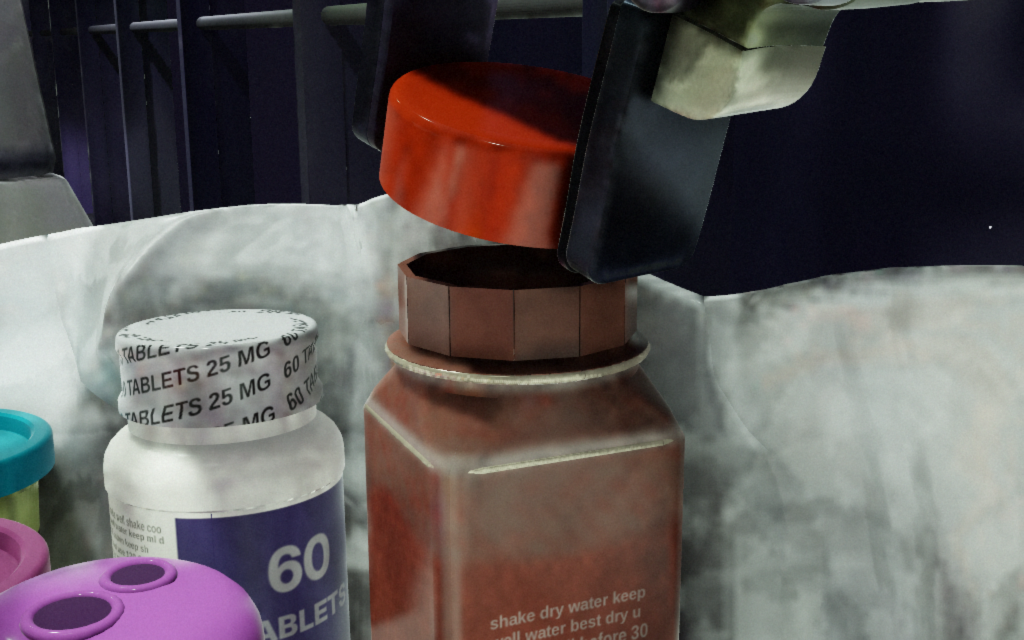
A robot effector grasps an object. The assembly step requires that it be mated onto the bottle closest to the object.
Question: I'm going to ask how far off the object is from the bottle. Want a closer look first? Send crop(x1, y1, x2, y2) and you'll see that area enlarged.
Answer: crop(330, 0, 830, 500)
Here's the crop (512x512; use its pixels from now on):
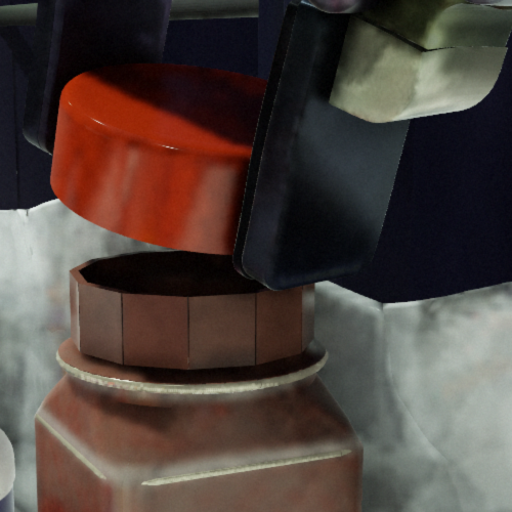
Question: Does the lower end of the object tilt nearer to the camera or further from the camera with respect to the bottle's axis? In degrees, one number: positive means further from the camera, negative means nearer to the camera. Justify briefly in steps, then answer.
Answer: If it were straight, the object would be seen about 83° from end-on
It's seen about 68° from end-on
Its tail end leans 83 - 68 = 15° nearer to the camera, so its lower end points further from the camera
Final answer: +15
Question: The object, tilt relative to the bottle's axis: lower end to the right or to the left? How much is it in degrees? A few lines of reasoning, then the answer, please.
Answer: Lower end at (193, 195)
10 mm back along its center line: (203, 133)
If it were straight, that would be at (193, 129)
The difference has a component of 9.5 px to the right
At about 6.65 px/mm, that's 9.5 / 6.65 = 1.4 mm
Its tail end leans asin(1.4 / 10) = 8° that way, so its lower end points to the left
Final answer: left, 8°
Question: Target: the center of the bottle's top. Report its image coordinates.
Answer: (191, 269)
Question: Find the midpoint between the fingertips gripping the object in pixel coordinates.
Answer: (181, 222)
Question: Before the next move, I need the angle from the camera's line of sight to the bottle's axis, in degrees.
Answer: 79°
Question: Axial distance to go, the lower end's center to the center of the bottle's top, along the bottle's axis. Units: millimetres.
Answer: 11.4 mm
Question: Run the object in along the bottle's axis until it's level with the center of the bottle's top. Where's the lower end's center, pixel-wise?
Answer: (194, 268)
